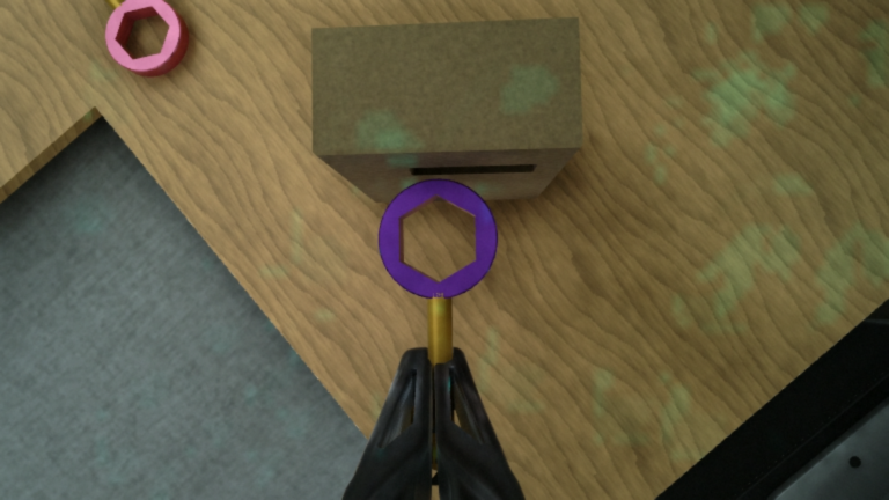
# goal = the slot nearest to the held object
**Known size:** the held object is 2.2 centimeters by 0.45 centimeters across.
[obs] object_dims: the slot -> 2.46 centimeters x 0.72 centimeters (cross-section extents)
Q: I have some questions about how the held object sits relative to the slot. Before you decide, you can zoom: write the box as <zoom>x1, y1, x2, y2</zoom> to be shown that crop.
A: <zoom>210, 60, 560, 410</zoom>
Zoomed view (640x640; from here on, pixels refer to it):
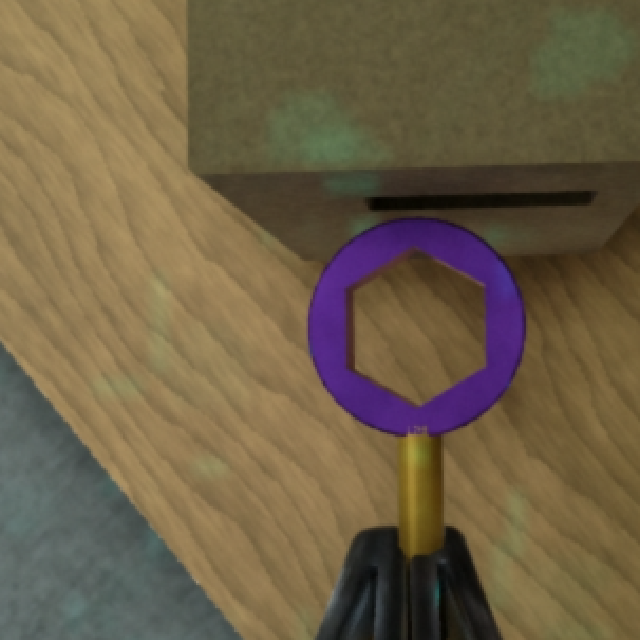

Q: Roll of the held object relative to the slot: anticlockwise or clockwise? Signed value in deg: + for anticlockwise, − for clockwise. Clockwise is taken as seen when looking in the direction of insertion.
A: 3

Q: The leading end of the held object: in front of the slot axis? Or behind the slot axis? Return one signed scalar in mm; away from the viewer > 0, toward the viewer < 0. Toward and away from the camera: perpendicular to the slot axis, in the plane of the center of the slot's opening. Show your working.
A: Leading end at (416, 220), slot at (479, 201)
Gap along the axis ≈ 2.9 mm
Pushed straight in, it lands at (415, 192)
Its miss has a component of 10.6 px toward the viewer
Scale that way ≈ 2.06 px/mm
Offset = 10.6 / 2.06 = 5.1 mm
Answer: -5.1

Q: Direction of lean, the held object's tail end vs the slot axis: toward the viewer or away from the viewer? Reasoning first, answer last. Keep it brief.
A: Leading end at (416, 220)
30 mm back along its center line: (420, 515)
If it were straight, that would be at (421, 516)
The difference has a component of 1.1 px away from the viewer
At about 1.34 px/mm, that's 1.1 / 1.34 = 0.8 mm
Its tail end leans asin(0.8 / 30) = 2° that way, so its leading end points toward the viewer
Answer: away

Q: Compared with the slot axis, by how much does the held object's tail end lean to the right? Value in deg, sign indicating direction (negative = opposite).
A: 0

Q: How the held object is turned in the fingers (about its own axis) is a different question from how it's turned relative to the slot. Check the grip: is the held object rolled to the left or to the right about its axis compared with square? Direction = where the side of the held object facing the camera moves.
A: left

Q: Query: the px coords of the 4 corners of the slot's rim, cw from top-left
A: (362, 197), (598, 190), (590, 204), (369, 211)

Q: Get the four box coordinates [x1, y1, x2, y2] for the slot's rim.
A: [362, 190, 598, 211]

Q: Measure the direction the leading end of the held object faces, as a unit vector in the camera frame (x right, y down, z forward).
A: [-0.01, -1.00, 0.02]

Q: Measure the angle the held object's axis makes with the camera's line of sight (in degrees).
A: 81

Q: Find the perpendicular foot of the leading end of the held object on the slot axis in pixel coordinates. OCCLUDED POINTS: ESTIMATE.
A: (480, 228)
